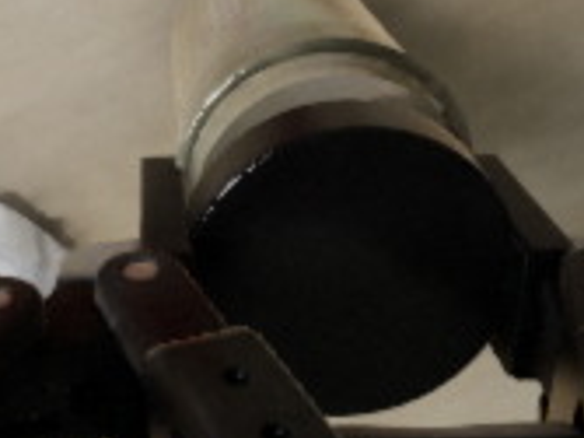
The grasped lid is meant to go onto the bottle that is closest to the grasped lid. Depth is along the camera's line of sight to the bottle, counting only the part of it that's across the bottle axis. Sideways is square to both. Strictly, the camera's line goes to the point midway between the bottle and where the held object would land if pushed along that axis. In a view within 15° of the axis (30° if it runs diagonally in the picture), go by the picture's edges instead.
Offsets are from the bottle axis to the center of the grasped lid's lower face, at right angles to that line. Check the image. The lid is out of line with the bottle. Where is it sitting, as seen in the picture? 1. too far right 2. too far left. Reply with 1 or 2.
2
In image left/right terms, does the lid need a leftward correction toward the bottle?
No
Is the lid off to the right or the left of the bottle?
It's off to the left.
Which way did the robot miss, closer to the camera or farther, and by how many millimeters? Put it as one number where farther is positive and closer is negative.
+5 mm
